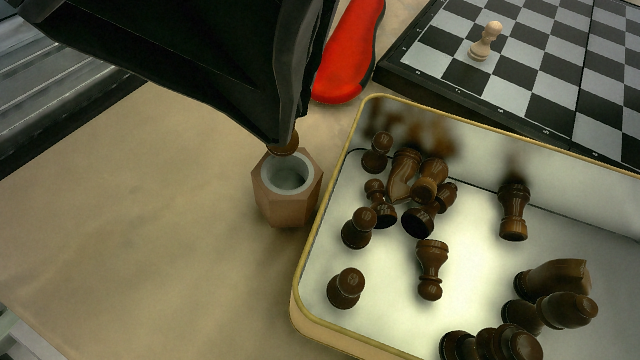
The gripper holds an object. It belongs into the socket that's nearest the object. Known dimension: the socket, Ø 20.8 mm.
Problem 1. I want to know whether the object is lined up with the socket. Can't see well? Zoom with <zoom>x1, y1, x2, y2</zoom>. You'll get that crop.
<zoom>220, 80, 330, 190</zoom>
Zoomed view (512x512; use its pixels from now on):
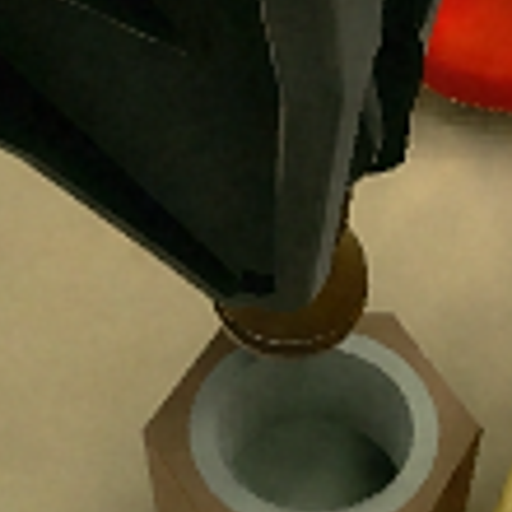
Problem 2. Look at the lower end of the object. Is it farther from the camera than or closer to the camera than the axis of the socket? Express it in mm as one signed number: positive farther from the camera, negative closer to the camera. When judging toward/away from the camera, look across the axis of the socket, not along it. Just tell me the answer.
12.1
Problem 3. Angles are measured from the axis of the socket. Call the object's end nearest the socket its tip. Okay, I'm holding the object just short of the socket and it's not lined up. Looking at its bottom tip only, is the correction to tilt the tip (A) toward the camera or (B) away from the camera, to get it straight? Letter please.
A
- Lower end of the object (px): [289, 298]
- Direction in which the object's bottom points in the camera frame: [-0.11, 0.33, 0.94]
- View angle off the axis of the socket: 33°
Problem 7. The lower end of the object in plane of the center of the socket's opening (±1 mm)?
No
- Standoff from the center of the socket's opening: 6.2 mm
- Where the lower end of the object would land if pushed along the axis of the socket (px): [289, 333]
